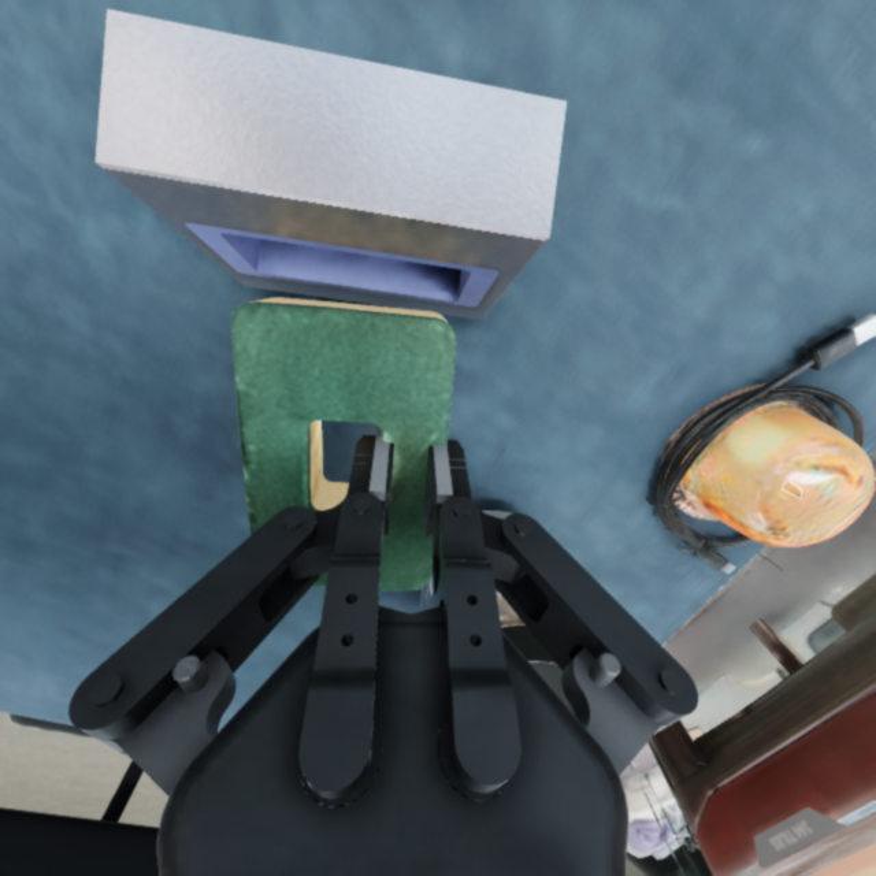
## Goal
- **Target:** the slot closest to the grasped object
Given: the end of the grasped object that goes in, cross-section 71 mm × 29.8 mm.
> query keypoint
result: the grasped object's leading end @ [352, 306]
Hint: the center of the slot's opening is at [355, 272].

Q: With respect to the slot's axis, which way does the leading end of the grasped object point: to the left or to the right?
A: left

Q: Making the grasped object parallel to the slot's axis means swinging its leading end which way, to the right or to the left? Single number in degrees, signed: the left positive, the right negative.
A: -5

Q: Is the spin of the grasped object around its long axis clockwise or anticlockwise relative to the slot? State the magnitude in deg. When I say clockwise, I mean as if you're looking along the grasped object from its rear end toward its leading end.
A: clockwise, 1°

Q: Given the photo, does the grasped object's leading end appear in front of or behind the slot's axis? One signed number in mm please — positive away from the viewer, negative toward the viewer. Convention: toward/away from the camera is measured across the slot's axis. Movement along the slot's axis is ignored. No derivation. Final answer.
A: 3

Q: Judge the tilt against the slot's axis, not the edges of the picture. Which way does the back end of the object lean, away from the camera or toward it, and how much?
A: Away from the camera, 18 degrees.

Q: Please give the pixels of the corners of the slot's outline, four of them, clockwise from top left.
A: [217, 232], [471, 271], [457, 302], [258, 273]

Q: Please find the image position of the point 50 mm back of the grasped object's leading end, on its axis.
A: [350, 441]

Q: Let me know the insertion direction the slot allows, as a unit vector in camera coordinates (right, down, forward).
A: [0.12, -0.99, -0.04]

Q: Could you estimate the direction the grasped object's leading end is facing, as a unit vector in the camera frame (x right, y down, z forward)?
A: [0.10, -0.93, -0.37]

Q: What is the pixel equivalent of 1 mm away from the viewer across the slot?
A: 1.0

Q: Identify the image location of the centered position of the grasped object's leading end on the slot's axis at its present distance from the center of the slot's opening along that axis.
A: [351, 303]

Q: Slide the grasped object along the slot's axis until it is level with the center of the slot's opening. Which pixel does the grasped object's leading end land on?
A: [356, 275]
